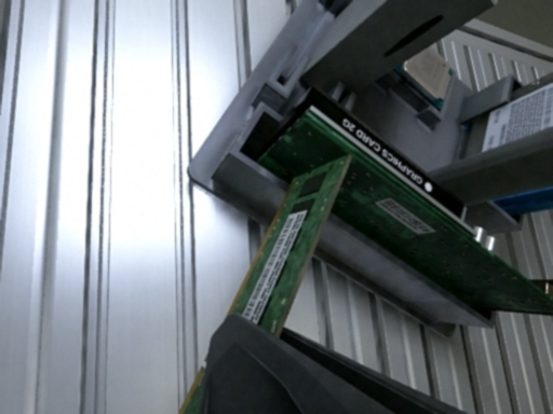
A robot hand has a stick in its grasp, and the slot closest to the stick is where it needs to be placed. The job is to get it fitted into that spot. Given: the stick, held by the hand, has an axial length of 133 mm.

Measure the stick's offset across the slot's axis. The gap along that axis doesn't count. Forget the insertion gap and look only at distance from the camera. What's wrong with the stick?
Too close to the camera.
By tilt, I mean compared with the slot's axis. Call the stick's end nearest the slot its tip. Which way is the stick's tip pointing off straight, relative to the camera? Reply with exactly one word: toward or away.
away
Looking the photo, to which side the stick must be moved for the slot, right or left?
Right
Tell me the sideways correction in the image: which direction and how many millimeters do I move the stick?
Right, 12.3 mm
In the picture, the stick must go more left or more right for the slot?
More right
